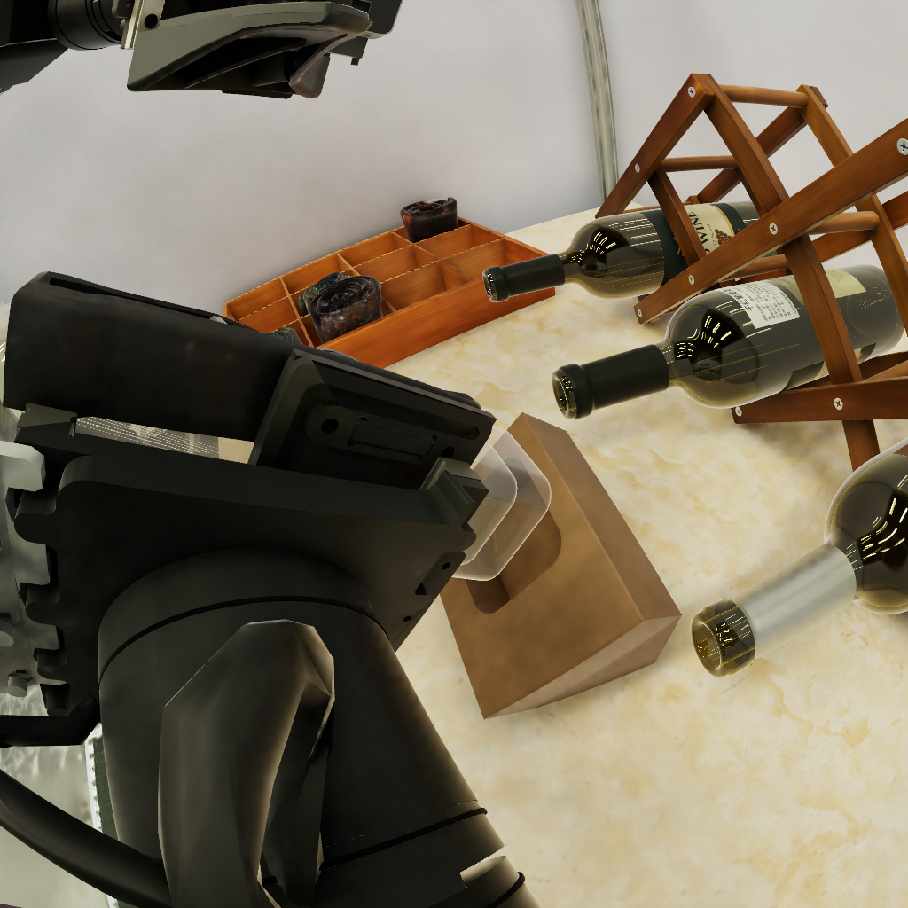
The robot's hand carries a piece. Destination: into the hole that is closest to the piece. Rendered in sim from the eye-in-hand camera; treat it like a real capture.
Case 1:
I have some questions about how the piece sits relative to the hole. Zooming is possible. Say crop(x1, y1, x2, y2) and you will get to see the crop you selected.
crop(260, 180, 690, 610)
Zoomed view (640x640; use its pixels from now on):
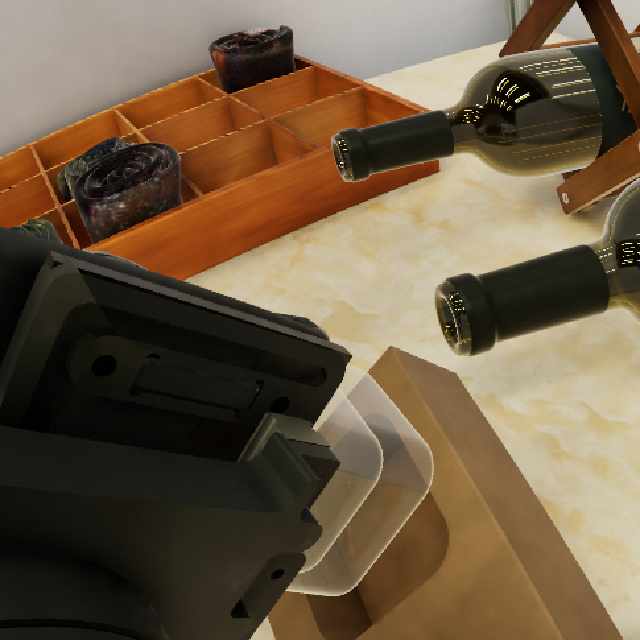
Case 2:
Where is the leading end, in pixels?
(355, 483)
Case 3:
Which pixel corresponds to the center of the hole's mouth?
(355, 529)
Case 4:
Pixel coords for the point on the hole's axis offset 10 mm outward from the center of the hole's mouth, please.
(331, 525)
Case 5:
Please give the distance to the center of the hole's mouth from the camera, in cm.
21.3 cm
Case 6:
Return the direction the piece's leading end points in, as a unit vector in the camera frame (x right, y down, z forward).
[0.80, 0.25, 0.54]
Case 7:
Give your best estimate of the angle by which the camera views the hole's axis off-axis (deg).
46 degrees
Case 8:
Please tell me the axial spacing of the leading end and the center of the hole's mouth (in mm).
5.3 mm
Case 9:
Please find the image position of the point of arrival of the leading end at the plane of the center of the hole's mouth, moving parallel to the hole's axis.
(367, 485)
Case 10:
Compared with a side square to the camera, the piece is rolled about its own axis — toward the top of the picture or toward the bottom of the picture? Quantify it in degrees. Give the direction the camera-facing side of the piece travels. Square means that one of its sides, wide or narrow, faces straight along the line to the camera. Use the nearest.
down, 31 degrees
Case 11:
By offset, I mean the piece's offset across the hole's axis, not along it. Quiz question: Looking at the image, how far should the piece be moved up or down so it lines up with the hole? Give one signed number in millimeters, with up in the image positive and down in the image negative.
-13.9 mm
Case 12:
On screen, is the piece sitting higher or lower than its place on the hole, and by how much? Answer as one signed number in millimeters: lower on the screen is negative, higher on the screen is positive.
+13.9 mm
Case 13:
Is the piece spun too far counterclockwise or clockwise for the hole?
Counterclockwise
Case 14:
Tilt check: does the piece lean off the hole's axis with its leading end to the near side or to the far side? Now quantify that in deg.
near side, 4 degrees
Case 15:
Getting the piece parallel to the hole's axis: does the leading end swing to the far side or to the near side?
far side
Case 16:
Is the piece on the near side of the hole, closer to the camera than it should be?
Yes
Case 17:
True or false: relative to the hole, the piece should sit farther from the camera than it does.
True
